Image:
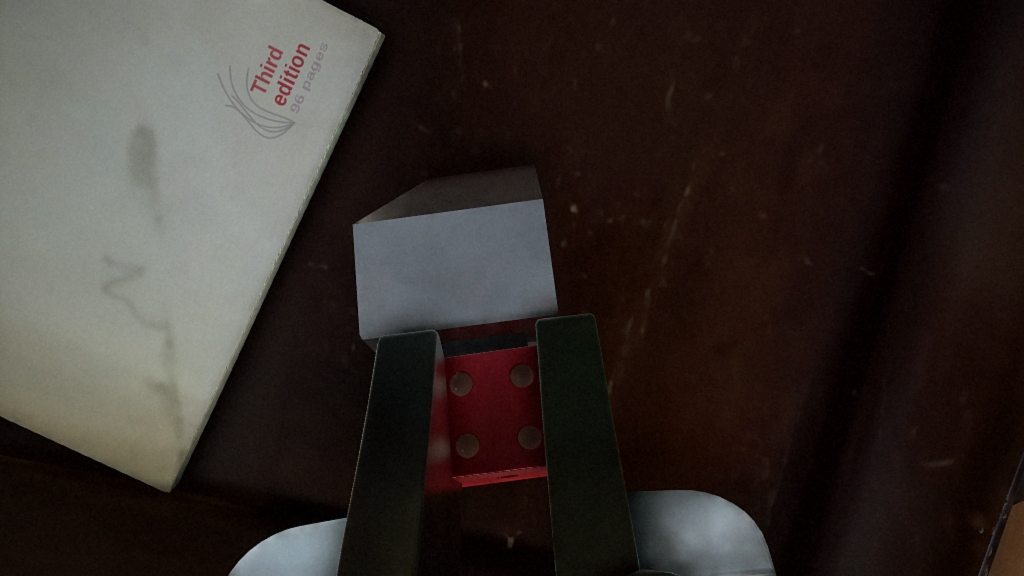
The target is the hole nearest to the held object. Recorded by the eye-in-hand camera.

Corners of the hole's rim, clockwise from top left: (407, 347), (524, 332), (531, 357), (427, 371)
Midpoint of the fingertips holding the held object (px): (496, 383)
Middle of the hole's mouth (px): (472, 352)
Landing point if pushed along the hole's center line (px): (490, 334)

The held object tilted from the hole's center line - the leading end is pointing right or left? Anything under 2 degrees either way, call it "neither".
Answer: neither

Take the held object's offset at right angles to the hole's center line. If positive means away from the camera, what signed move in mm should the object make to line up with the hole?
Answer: +9.3 mm
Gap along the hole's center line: 0.39 cm
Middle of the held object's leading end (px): (493, 363)

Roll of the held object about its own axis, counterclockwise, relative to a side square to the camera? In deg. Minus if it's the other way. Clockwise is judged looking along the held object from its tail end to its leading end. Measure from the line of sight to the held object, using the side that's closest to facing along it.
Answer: 4
